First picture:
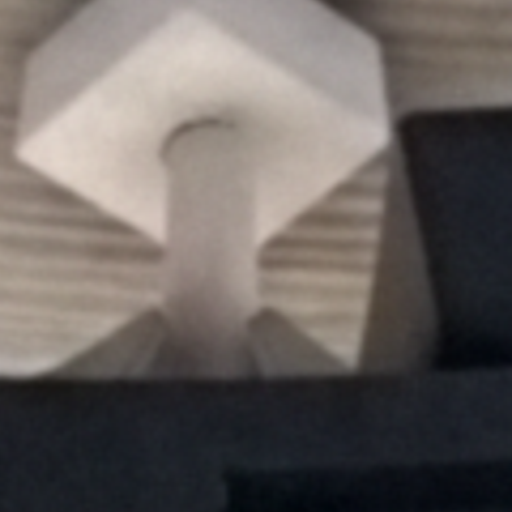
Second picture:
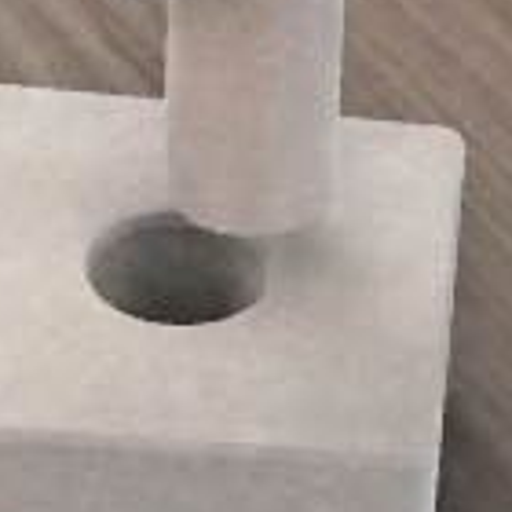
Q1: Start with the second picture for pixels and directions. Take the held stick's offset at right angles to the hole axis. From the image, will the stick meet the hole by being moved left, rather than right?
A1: Yes
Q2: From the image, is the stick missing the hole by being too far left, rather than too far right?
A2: No
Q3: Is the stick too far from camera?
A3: Yes
